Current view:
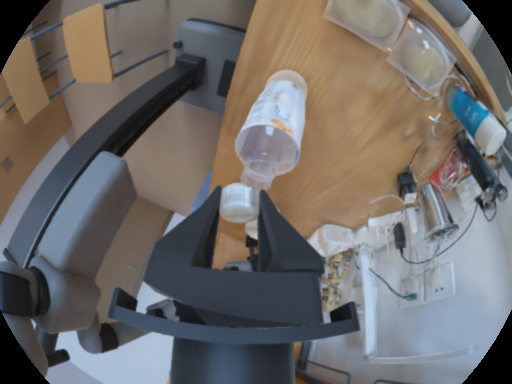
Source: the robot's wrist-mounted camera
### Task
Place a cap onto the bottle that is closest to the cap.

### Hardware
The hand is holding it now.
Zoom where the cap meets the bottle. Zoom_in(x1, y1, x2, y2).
zoom_in(190, 140, 290, 240)
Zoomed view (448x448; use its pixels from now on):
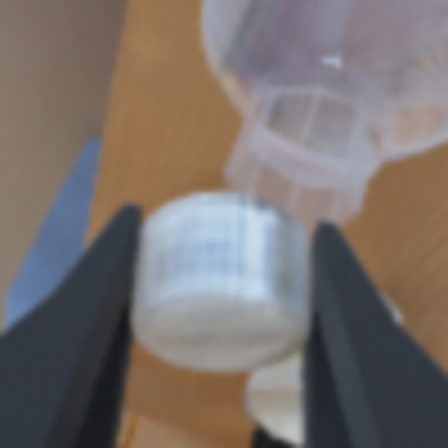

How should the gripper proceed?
Tilt the cap's back end 15° left, pivoting on its leading end. Move the cap 8.2 mm right and 6.3 mm closer to the camera. Then push it straight on.

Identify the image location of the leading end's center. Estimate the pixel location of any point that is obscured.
[224, 237]

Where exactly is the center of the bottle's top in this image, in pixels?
[290, 194]

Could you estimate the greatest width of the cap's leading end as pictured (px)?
158

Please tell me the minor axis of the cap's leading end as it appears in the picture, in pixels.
90

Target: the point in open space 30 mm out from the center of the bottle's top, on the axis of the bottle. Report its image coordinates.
[241, 343]

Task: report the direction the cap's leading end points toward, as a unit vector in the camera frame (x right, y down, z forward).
[-0.01, -0.82, 0.57]

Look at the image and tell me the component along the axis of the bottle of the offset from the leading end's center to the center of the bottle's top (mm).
8.5

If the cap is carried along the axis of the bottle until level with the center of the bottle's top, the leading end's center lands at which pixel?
[238, 200]

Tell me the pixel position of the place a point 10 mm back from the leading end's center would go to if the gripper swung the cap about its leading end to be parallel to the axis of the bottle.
[207, 285]
